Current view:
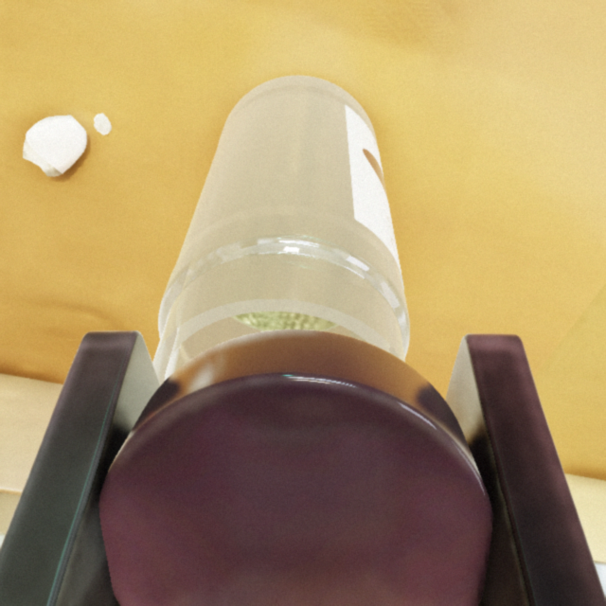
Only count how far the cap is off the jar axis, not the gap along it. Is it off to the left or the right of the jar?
right
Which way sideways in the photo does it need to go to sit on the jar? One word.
left
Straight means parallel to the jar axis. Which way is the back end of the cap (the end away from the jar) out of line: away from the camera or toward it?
Toward it
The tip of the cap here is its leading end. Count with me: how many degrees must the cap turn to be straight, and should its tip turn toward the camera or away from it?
20 degrees, toward the camera.
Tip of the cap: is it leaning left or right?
Right.
